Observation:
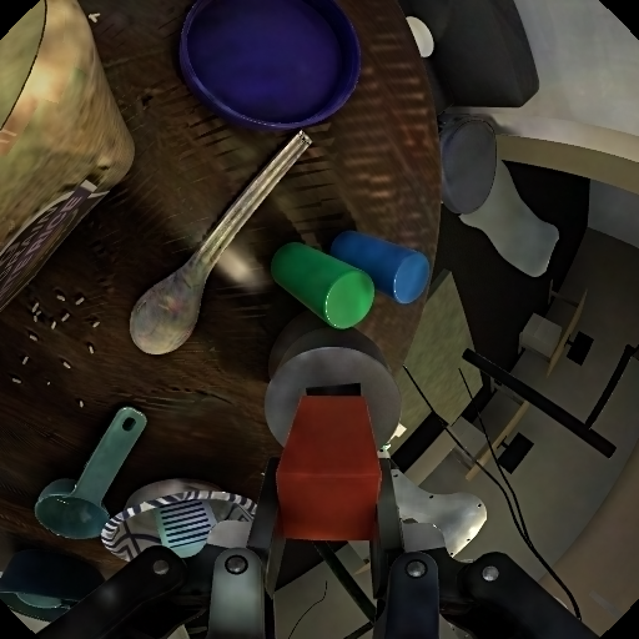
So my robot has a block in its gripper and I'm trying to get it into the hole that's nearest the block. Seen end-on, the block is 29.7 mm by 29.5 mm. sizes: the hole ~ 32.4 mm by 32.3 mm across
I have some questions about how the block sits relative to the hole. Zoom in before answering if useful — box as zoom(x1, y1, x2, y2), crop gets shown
zoom(180, 300, 430, 550)
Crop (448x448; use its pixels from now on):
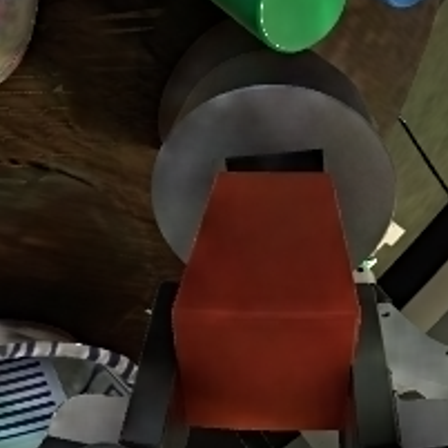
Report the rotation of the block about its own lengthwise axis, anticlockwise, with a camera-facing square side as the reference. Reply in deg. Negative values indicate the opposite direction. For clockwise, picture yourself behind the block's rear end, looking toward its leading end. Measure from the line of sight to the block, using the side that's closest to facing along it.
+2
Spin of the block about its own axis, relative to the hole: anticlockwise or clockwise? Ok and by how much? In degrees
clockwise, 6°
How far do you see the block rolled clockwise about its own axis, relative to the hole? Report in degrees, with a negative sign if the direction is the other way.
+6
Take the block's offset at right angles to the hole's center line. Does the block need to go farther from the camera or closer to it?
Farther from the camera, by 2.1 mm.
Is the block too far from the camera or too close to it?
Too close to the camera, by 2.1 mm.
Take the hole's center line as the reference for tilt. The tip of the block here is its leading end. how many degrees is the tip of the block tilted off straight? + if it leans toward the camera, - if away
-5°
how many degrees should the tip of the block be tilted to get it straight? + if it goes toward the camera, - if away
+5°
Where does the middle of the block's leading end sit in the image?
(273, 221)
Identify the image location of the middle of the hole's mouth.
(273, 203)
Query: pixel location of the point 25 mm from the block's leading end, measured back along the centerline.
(270, 272)
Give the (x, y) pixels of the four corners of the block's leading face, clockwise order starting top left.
(216, 169), (331, 171), (326, 268), (219, 266)
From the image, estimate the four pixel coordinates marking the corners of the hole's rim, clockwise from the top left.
(210, 158), (325, 148), (332, 243), (226, 252)
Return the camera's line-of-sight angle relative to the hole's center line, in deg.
31°
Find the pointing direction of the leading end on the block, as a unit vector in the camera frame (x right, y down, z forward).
[0.07, -0.13, 0.99]
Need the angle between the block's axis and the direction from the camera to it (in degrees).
28°
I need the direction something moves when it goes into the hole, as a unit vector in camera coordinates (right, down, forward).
[0.06, -0.21, 0.98]
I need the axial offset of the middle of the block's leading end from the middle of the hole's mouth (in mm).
13.2 mm
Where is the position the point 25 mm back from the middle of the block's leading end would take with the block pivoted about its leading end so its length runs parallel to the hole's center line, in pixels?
(271, 280)
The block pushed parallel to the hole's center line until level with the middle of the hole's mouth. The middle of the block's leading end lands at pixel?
(274, 197)
